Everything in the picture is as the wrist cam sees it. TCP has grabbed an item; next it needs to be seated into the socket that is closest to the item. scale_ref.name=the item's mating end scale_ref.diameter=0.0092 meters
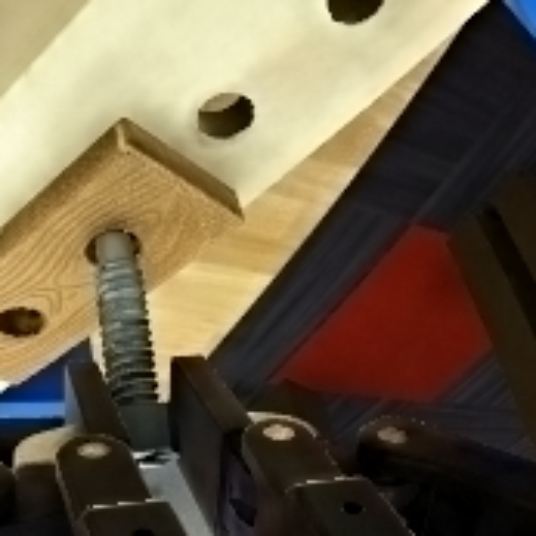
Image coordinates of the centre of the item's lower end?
(113, 238)
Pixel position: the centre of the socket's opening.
(113, 249)
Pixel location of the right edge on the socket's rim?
(140, 245)
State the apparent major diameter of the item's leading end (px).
36 px
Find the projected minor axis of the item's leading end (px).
17 px
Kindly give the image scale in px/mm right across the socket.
4.1
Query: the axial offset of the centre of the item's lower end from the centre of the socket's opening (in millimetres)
2 mm
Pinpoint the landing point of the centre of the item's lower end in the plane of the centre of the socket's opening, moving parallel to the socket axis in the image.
(111, 231)
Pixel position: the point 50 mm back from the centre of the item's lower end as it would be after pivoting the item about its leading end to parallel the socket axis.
(139, 430)
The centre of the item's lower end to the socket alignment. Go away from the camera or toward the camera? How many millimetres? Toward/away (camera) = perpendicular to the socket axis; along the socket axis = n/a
away, 7 mm
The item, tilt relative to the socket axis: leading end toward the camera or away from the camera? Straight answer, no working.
toward
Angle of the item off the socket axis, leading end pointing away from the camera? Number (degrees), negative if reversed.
-13
